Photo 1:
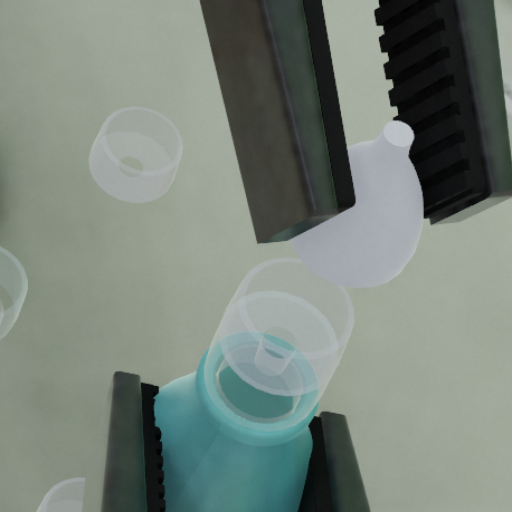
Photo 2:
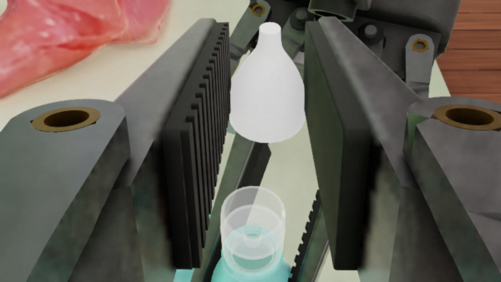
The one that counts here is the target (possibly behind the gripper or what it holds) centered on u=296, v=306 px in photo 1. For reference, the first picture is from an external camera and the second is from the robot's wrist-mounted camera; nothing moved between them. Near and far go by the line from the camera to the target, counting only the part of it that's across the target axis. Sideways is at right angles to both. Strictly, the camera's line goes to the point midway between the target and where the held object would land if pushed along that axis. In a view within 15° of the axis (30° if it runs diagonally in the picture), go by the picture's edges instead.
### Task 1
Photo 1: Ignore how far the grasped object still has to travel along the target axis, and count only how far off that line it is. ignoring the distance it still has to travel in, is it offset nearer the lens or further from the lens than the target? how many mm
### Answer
nearer the lens, 7.6 mm

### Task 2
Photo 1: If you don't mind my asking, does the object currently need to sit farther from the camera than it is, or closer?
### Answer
farther
